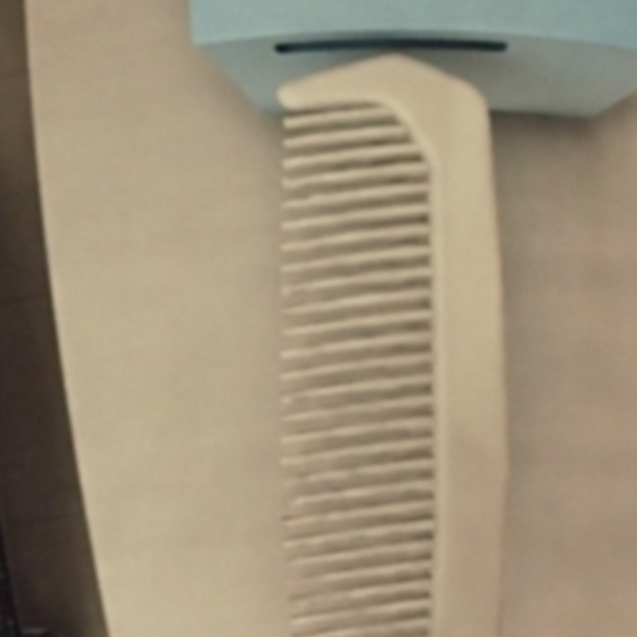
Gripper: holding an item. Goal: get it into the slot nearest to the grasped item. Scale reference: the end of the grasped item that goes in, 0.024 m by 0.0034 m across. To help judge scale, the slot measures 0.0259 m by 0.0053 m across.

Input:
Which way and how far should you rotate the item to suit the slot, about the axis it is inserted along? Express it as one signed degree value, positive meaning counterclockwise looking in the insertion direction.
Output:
+6°

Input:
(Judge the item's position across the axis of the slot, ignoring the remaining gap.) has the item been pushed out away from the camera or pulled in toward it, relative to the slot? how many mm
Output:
pulled in toward the camera, 2.8 mm

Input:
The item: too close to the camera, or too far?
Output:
Too close

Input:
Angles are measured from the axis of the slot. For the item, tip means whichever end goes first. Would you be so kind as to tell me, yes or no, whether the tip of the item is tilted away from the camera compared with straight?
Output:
Yes

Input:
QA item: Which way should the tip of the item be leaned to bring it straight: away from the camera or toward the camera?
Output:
The tip should be leaned 5° toward the camera.

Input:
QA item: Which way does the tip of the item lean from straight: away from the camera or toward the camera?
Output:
The tip leans 5° away from the camera.
